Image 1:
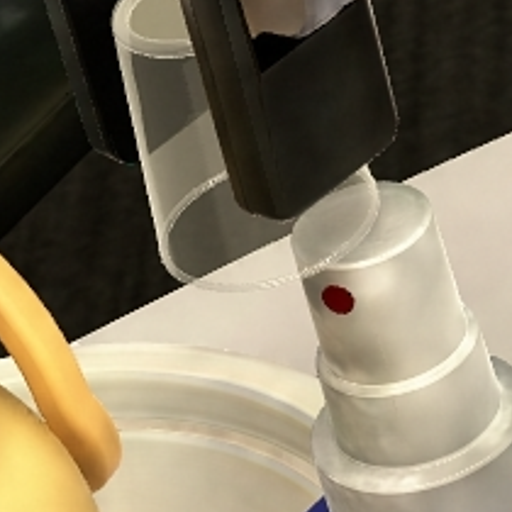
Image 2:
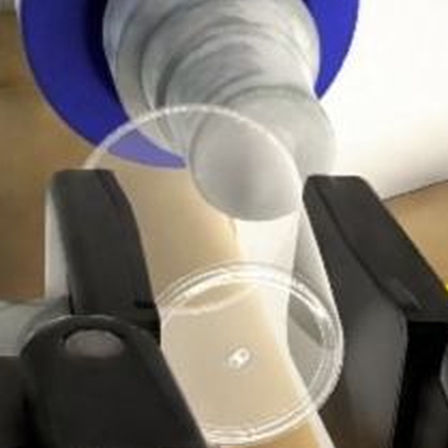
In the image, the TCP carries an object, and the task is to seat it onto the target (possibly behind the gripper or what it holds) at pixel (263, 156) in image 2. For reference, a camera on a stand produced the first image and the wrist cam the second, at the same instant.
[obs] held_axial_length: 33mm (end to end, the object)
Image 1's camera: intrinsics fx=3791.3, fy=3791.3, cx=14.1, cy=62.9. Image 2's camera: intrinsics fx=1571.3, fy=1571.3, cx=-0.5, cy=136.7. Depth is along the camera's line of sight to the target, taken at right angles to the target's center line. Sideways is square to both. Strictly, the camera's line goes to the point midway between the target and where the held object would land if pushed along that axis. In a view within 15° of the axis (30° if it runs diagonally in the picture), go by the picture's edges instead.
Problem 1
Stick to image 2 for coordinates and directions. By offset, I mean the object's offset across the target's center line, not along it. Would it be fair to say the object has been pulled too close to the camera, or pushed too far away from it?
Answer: pushed
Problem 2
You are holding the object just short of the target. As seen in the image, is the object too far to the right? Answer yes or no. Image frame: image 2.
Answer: No
